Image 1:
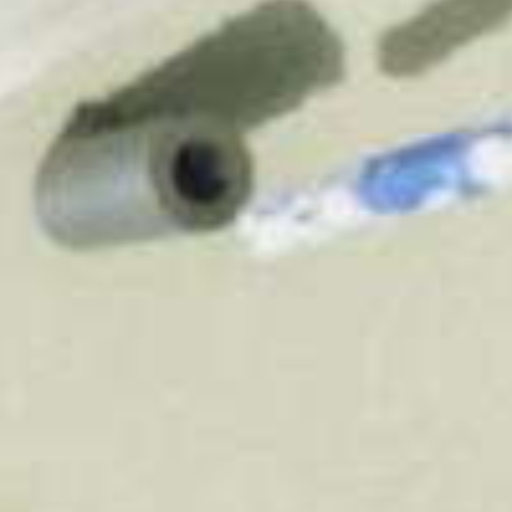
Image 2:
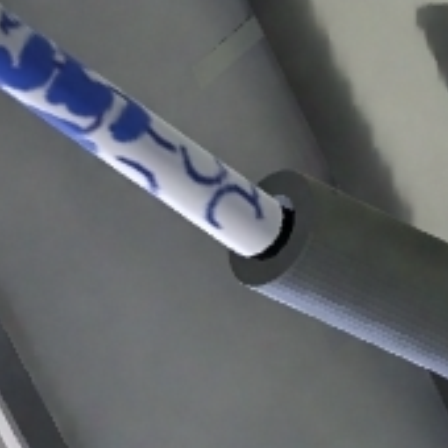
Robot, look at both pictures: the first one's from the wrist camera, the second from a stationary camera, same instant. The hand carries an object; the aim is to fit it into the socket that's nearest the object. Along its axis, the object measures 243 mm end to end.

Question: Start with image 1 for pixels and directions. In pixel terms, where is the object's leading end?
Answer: (259, 227)
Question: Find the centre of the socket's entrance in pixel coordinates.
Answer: (202, 172)
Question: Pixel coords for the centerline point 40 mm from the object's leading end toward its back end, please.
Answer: (474, 160)
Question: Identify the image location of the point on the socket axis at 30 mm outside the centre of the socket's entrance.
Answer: (328, 146)
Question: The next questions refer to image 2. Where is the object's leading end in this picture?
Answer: (263, 231)
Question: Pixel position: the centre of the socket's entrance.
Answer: (270, 227)
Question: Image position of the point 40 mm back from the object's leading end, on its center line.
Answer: (7, 52)
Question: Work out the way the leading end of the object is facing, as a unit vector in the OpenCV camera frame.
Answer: [0.68, 0.48, 0.55]
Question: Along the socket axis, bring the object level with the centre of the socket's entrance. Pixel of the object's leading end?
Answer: (307, 251)
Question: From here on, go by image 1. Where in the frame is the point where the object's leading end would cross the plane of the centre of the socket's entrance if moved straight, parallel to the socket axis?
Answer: (232, 231)
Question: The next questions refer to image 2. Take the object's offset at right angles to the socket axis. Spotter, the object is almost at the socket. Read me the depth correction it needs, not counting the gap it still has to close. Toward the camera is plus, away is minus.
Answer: -8 mm
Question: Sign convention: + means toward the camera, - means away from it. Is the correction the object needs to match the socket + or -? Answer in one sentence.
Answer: The correction is -.
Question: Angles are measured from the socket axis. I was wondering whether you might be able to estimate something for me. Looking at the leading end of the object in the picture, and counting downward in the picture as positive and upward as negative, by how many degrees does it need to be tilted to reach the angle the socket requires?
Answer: -8°
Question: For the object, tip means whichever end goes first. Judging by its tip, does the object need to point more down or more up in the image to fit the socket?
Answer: up
